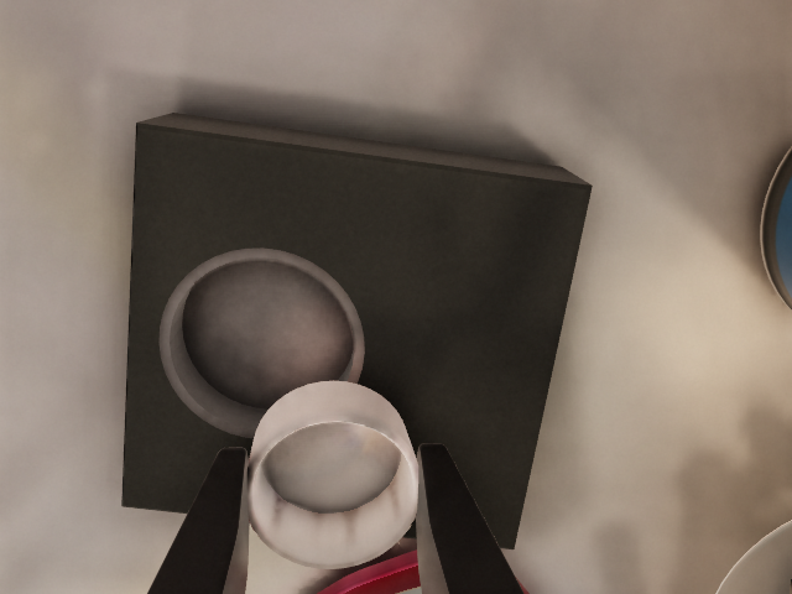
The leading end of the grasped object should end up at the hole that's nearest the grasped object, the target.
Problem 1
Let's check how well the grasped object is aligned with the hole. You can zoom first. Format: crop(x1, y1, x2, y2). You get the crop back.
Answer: crop(80, 104, 570, 594)
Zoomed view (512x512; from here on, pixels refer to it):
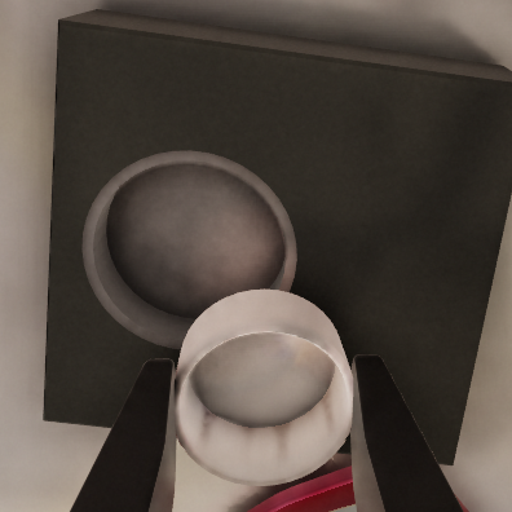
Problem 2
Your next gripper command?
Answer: Swing the grasped object's rear end 6° left, pivoting on its leading end. Shift the grasped object 16.2 mm left and 12.1 mm to the near side. Then slide it straight in.
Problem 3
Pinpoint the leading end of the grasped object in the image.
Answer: (262, 360)
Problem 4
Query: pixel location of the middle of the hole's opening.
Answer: (189, 254)
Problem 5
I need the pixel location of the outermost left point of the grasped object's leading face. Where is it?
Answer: (181, 345)
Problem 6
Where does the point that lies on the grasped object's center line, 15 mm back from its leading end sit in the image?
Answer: (265, 411)
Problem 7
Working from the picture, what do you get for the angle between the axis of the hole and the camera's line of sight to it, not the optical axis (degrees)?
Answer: 23°
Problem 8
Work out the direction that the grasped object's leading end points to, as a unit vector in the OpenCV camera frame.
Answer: [-0.11, -0.33, 0.94]
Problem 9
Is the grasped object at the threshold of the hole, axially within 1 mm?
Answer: No
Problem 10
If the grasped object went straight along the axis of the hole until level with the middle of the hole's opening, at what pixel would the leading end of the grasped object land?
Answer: (264, 337)
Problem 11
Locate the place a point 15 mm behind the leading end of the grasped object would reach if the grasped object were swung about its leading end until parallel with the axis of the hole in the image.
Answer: (255, 408)
